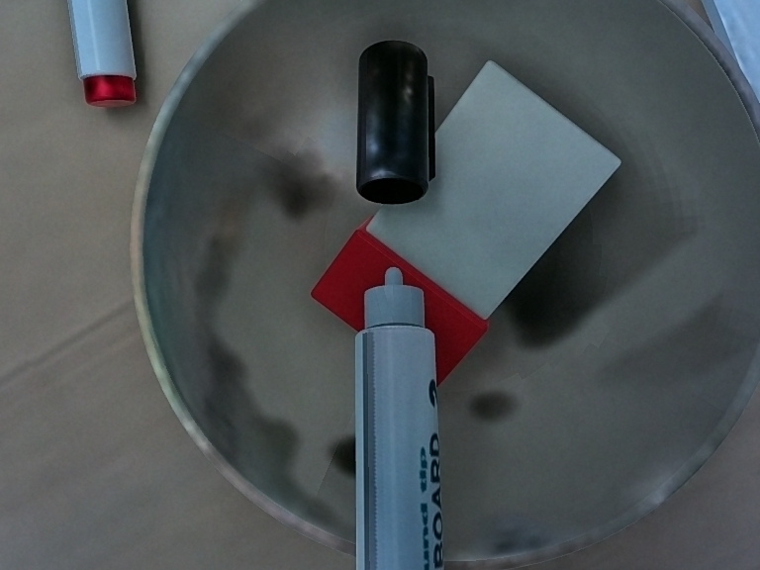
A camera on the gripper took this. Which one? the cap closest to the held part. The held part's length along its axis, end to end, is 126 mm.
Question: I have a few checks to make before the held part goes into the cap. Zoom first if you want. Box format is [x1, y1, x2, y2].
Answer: [250, 60, 630, 440]
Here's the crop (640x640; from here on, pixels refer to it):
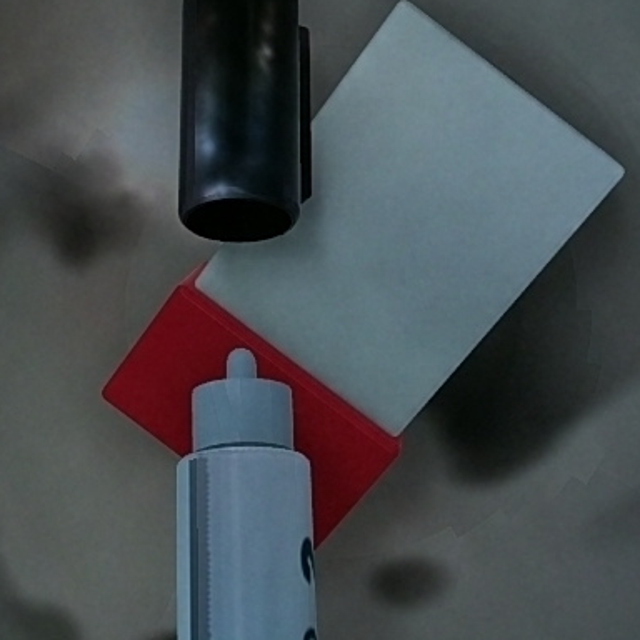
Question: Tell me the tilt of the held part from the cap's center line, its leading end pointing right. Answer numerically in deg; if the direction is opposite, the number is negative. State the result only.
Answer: -1.5
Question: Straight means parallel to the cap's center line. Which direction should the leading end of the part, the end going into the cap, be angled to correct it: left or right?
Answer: right
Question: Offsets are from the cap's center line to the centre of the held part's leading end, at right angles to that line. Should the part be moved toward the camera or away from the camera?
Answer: away from the camera
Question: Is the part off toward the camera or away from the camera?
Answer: toward the camera
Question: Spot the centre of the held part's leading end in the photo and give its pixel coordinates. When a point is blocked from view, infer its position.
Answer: (240, 349)
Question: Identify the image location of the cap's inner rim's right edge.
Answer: (292, 222)
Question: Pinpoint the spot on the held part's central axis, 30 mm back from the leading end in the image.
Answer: (247, 612)
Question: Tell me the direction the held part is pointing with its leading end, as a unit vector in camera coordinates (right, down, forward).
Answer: [-0.02, -0.96, 0.29]
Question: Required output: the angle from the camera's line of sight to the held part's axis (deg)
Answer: 71.7 deg
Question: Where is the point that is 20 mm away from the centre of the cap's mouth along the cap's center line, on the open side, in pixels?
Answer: (238, 381)
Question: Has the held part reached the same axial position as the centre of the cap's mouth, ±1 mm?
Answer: No
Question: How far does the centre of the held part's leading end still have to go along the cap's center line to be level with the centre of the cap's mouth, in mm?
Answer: 16.6 mm
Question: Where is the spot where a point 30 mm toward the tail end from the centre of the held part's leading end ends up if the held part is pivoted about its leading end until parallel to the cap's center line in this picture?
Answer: (239, 613)
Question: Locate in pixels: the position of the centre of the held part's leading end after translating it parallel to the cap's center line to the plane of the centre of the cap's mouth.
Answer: (241, 215)
